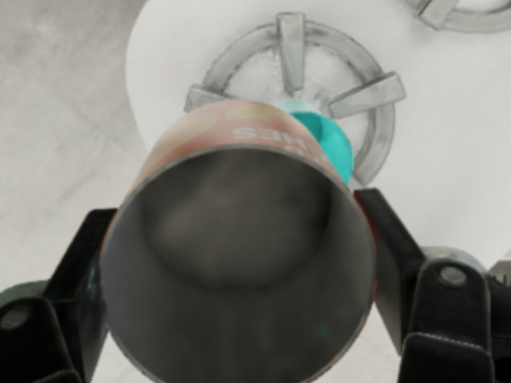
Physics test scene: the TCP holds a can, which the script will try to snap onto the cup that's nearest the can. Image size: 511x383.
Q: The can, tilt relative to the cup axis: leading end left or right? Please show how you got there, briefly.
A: Leading end at [237, 191]
50 mm back along its center line: [240, 267]
If it were straight, that would be at [227, 264]
The difference has a component of 12.7 px right
At about 4.13 px/mm, that's 12.7 / 4.13 = 3.1 mm
Its tail end leans asin(3.1 / 50) = 4° that way, so its leading end points left
Final answer: Left
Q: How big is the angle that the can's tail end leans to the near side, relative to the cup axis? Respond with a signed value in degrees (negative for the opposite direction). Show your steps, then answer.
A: Leading end at [237, 191]
50 mm back along its center line: [240, 267]
If it were straight, that would be at [227, 264]
The difference has a component of 4.3 px to the far side
At about 3.9 px/mm, that's 4.3 / 3.9 = 1.1 mm
Its tail end leans asin(1.1 / 50) = 1° that way, so its leading end points to the near side
Final answer: -1
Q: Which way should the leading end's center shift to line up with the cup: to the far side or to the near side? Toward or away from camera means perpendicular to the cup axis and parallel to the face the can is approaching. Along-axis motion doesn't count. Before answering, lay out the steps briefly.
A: Leading end at [237, 191], cup at [302, 162]
Gap along the axis ≈ 59.1 mm
Pushed straight on, it lands at [243, 146]
Its miss has a component of 21.0 px to the near side
Scale that way ≈ 2.08 px/mm
Offset = 21.0 / 2.08 = 10.1 mm
Final answer: Far side
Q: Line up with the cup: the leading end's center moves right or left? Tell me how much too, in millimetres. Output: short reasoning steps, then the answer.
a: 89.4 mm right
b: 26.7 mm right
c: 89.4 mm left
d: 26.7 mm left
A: Leading end at [237, 191], cup at [302, 162]
Gap along the axis ≈ 59.1 mm
Pushed straight on, it lands at [243, 146]
Its miss has a component of 57.2 px left
Scale that way ≈ 2.14 px/mm
Offset = 57.2 / 2.14 = 26.7 mm
Final answer: b
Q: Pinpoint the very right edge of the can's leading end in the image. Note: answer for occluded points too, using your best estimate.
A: [330, 181]
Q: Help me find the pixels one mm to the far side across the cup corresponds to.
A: 2.1
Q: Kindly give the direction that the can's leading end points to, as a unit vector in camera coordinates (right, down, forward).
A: [-0.08, -0.14, 0.99]
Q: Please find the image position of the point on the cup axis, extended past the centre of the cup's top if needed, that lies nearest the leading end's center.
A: [316, 212]
